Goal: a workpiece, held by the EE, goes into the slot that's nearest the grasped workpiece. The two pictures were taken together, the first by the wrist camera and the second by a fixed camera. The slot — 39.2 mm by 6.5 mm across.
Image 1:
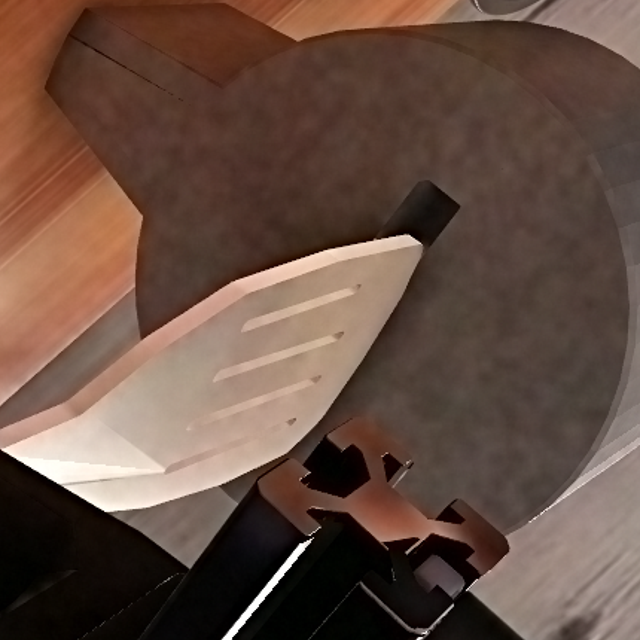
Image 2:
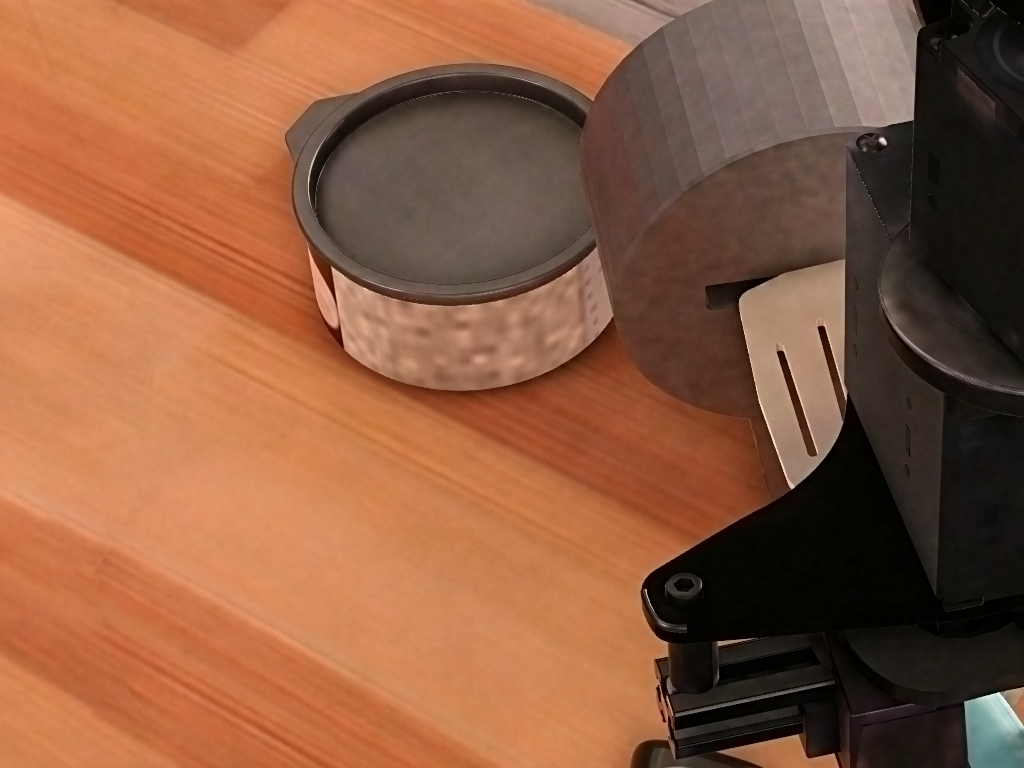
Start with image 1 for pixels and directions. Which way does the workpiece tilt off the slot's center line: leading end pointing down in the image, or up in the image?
down

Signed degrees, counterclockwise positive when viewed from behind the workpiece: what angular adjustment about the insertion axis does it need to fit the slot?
-6

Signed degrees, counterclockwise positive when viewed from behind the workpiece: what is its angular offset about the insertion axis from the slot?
+6

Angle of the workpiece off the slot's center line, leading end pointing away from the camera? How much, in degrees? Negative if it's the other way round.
-1

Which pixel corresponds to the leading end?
(365, 341)

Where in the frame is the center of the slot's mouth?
(352, 307)

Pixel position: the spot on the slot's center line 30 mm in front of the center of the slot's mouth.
(230, 350)

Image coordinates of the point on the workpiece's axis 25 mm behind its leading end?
(261, 375)

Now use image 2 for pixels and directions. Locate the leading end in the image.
(830, 265)

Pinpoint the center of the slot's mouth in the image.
(816, 283)

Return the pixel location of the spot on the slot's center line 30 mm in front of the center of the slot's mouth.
(855, 410)

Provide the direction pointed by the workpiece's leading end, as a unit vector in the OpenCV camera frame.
[-0.15, -0.75, 0.65]

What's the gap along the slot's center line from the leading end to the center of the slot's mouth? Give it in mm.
0.5 mm

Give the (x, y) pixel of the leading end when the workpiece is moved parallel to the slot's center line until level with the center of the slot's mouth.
(829, 263)

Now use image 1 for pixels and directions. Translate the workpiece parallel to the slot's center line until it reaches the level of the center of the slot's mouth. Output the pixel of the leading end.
(366, 341)
